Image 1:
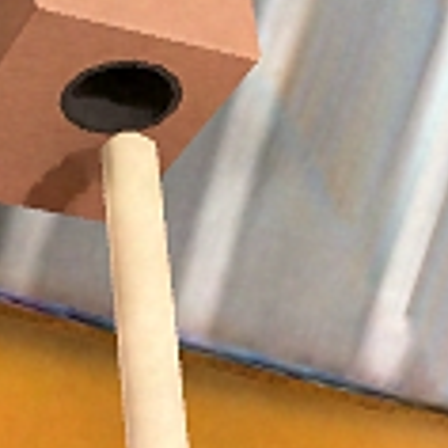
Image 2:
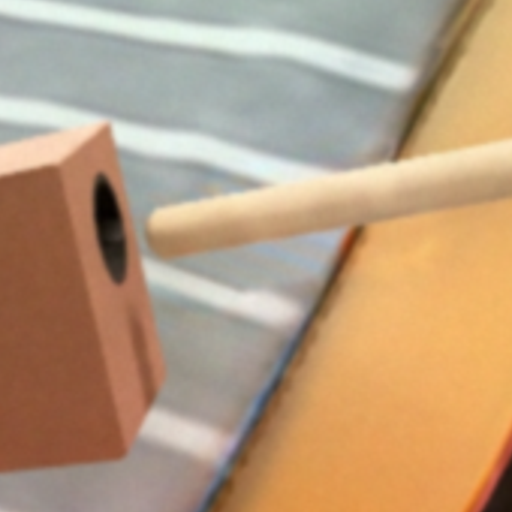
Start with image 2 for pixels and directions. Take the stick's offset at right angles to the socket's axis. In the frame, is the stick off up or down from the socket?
down

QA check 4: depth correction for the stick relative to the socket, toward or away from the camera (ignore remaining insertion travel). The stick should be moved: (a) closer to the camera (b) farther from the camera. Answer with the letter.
a
